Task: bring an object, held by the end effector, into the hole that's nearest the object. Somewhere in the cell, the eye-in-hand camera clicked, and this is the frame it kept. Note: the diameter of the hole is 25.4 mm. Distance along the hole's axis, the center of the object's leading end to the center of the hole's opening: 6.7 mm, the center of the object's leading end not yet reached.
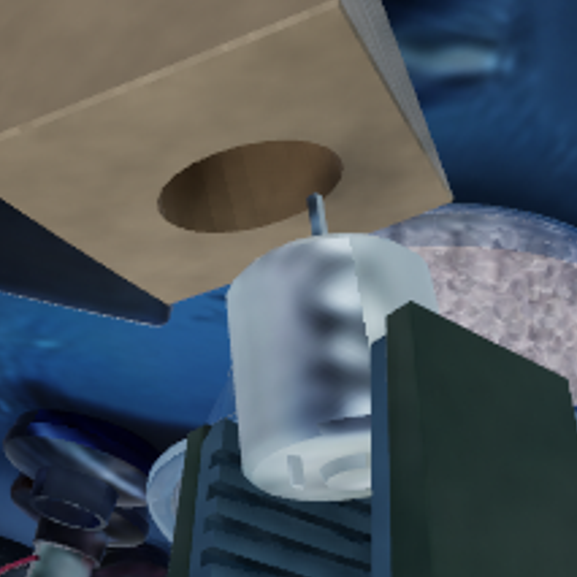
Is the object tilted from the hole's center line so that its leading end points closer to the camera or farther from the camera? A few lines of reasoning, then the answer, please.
If it were straight, the object would be seen about 65° from end-on
It's seen about 55° from end-on
Its tail end leans 65 - 55 = 10° closer to the camera, so its leading end points farther from the camera
Answer: farther

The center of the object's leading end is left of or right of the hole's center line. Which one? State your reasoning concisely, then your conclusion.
Leading end at (314, 197), hole at (251, 189)
Gap along the axis ≈ 6.7 mm
Pushed straight in, it lands at (301, 152)
Its miss has a component of 58.1 px right
Scale that way ≈ 7.67 px/mm
Offset = 58.1 / 7.67 = 7.6 mm
Answer: right

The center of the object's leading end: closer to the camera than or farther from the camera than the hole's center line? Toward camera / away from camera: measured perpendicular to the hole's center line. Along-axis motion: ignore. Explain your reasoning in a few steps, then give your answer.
Leading end at (314, 197), hole at (251, 189)
Gap along the axis ≈ 6.7 mm
Pushed straight in, it lands at (301, 152)
Its miss has a component of 24.1 px closer to the camera
Scale that way ≈ 3.46 px/mm
Offset = 24.1 / 3.46 = 7.0 mm
Answer: closer

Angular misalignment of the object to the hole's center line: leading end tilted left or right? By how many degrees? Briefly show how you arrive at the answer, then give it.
Leading end at (314, 197)
30 mm back along its center line: (349, 416)
If it were straight, that would be at (380, 423)
The difference has a component of 29.5 px left
At about 9.11 px/mm, that's 29.5 / 9.11 = 3.2 mm
Its tail end leans asin(3.2 / 30) = 6° that way, so its leading end points right
Answer: 6° right

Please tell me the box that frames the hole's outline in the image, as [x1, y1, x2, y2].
[157, 139, 343, 233]

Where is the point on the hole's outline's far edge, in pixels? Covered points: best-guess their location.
(263, 226)

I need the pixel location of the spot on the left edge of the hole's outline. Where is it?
(159, 212)

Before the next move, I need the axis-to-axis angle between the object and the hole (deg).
12
